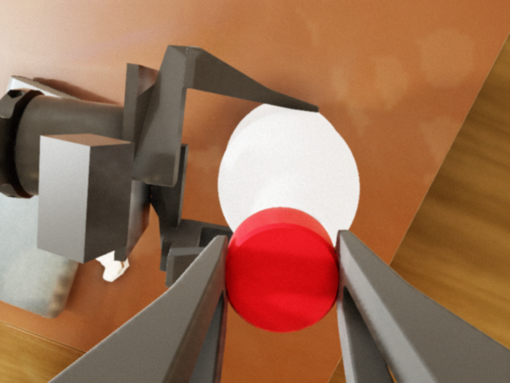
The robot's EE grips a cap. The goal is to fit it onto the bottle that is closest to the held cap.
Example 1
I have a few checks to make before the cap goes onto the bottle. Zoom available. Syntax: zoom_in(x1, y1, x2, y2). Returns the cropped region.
zoom_in(180, 130, 370, 320)
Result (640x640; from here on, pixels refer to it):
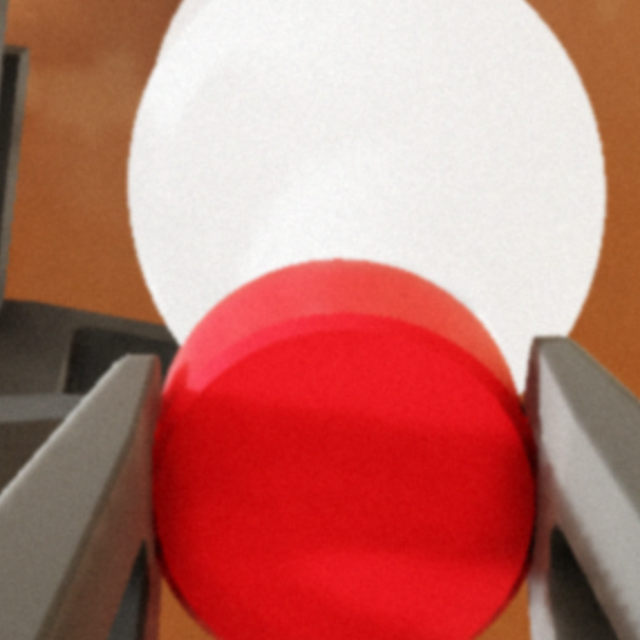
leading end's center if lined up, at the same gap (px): [403, 447]
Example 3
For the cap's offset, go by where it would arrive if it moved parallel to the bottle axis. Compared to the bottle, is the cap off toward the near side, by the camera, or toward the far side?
Toward the near side, 1.9 mm.
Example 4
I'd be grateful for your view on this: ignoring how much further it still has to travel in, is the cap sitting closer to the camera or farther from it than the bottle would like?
closer
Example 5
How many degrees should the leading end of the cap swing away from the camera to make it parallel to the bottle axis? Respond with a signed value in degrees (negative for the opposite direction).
0.9
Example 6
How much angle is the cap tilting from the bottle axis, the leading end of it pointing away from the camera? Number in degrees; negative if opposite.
-0.9
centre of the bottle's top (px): [393, 383]
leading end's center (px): [338, 431]
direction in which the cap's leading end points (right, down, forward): [0.03, -0.23, 0.97]
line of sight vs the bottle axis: 19.8°
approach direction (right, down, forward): [0.04, -0.22, 0.98]
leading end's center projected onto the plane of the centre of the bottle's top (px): [336, 369]
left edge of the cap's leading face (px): [160, 448]
